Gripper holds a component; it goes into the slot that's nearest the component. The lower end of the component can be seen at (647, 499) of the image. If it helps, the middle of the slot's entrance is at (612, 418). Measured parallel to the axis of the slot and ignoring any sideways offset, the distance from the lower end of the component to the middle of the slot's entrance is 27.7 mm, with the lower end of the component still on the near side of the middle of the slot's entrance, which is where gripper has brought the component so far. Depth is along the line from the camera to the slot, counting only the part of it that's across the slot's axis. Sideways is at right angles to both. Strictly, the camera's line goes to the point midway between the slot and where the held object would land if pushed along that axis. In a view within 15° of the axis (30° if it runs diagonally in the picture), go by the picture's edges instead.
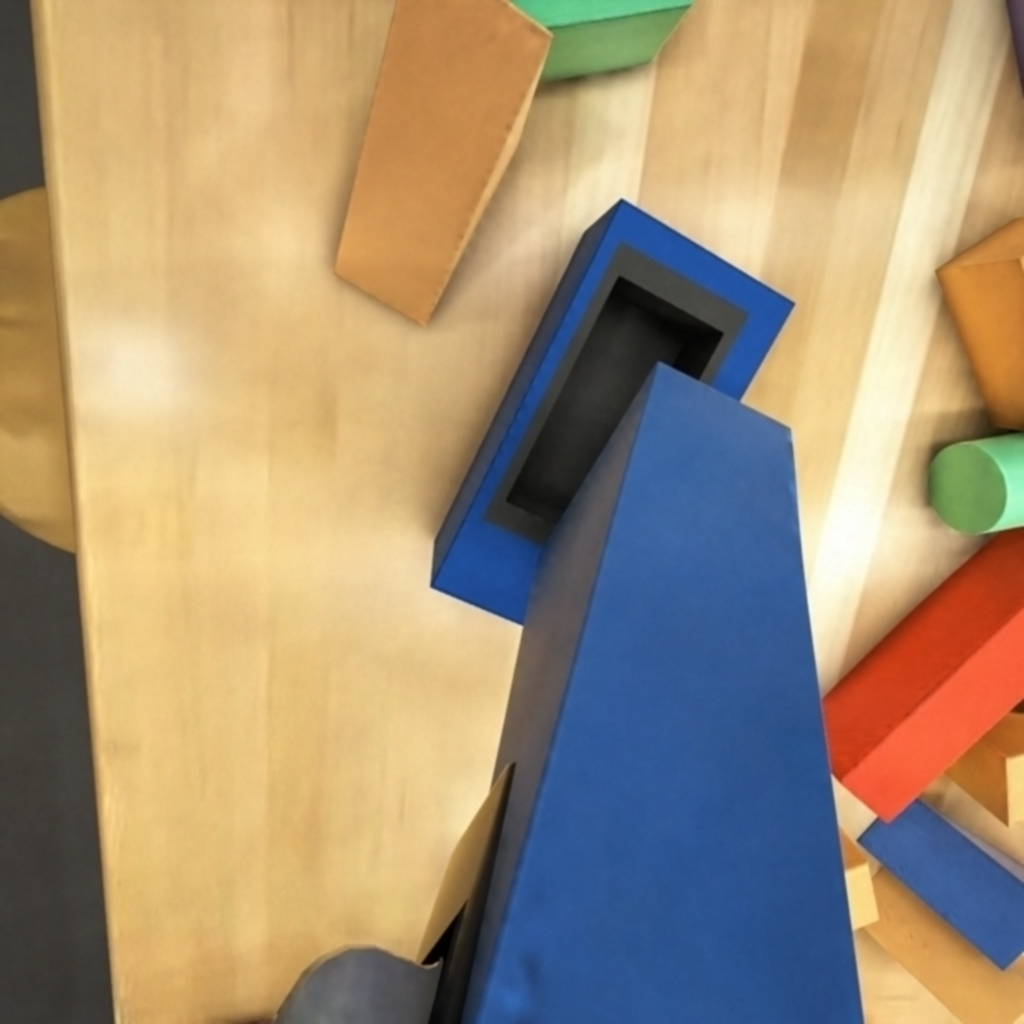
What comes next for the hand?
Tilt the component's back end 30° toward the top of the picture and 10° further from the camera, pivoting on its leading end. Twist it 2° clockwise, as seen from its back end. Shift the component 15 mm toward the top of the picture and 13 mm nearer to the camera. Then guide it straight in.
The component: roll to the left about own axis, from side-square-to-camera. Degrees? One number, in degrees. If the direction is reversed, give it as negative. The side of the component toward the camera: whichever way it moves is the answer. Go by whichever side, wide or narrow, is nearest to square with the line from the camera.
-20
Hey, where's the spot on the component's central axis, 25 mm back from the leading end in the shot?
(635, 554)
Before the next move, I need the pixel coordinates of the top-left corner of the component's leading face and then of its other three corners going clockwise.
(659, 356), (791, 426), (638, 605), (539, 553)
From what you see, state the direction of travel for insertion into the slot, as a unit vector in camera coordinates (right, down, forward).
[-0.10, -0.26, 0.96]
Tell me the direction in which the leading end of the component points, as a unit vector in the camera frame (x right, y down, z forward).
[0.30, -0.57, 0.77]
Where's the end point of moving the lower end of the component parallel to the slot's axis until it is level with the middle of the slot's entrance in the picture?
(620, 479)
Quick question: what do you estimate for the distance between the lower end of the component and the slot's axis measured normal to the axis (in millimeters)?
20
